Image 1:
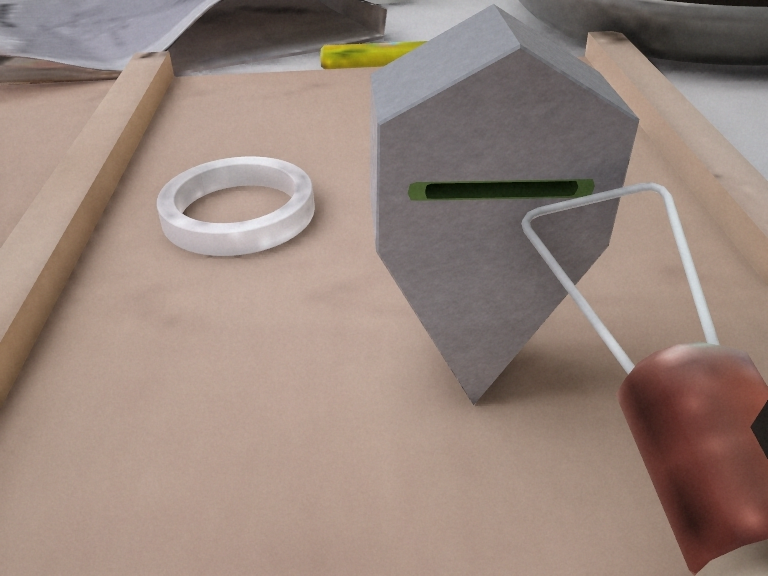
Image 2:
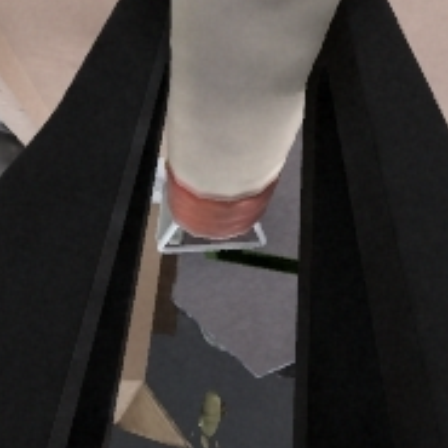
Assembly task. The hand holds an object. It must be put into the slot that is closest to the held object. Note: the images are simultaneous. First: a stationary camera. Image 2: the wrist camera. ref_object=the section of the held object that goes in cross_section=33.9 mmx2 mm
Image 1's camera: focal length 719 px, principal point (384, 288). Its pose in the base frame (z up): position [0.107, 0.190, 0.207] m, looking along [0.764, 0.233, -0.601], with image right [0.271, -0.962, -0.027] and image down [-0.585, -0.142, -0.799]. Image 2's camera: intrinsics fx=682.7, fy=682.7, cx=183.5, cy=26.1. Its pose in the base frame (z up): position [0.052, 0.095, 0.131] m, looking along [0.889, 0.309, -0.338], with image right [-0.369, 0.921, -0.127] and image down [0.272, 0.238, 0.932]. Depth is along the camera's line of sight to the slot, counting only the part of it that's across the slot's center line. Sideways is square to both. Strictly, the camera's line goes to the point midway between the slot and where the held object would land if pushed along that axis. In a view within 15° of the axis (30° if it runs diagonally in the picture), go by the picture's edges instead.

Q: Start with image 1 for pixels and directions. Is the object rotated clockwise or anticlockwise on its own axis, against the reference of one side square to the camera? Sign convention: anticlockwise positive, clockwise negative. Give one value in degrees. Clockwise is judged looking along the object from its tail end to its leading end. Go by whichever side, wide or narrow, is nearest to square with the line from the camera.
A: -19.5
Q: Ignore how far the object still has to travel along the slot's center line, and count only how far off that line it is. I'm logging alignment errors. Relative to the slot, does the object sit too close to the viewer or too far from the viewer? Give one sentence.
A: It sits too far from the viewer.
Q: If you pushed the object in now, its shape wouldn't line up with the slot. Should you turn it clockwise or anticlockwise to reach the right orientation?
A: Turn it clockwise.
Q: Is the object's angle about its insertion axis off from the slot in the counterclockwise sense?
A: Yes.
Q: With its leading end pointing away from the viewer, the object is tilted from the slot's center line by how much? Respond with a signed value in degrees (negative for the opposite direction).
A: -9.9
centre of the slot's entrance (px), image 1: (501, 189)
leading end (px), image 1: (589, 196)
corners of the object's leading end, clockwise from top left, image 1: (526, 207), (652, 178), (651, 184), (526, 213)
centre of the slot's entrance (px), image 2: (271, 262)
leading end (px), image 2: (210, 248)
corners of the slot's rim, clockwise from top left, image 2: (217, 245), (328, 266), (327, 279), (215, 258)
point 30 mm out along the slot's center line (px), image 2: (289, 261)
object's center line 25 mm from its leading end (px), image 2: (214, 229)
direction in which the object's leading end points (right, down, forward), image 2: [-0.01, 0.49, 0.87]
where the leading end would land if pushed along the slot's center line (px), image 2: (209, 248)
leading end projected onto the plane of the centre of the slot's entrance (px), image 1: (586, 191)
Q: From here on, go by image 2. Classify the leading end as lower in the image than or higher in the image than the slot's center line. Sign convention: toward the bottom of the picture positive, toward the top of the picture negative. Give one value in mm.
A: -4.3
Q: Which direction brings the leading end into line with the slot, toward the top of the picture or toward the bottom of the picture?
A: down
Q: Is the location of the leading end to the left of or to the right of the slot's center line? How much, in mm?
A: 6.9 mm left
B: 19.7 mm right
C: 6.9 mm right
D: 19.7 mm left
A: D
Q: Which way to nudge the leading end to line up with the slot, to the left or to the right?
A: right
